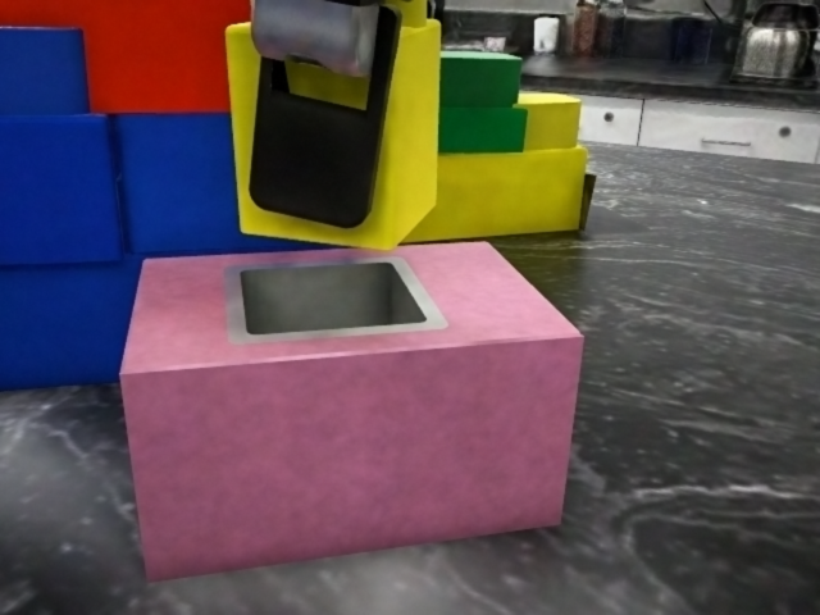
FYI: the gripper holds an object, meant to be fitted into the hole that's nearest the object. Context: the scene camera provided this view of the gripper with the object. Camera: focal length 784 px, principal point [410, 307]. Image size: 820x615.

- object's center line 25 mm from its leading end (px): [340, 93]
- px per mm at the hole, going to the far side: 1.8
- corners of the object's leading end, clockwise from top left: [237, 233], [304, 189], [437, 203], [392, 252]
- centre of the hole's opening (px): [327, 294]

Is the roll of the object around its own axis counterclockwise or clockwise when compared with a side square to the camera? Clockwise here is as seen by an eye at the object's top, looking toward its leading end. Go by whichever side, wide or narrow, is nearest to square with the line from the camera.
clockwise
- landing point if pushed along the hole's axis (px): [344, 293]

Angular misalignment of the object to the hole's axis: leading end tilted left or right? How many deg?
right, 0.9 deg

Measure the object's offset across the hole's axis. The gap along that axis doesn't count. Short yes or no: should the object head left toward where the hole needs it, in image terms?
Yes

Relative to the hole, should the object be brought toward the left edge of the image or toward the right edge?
It should be brought toward the left edge.
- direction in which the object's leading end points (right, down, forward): [-0.01, 0.91, 0.42]
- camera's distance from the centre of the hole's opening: 16.9 cm

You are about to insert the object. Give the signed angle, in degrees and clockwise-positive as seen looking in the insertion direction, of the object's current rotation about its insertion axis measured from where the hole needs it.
+30.7°
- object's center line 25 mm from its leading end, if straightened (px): [342, 93]
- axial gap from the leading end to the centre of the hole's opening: 0.0170 m

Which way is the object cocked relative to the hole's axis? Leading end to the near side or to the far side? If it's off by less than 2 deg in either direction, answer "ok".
ok
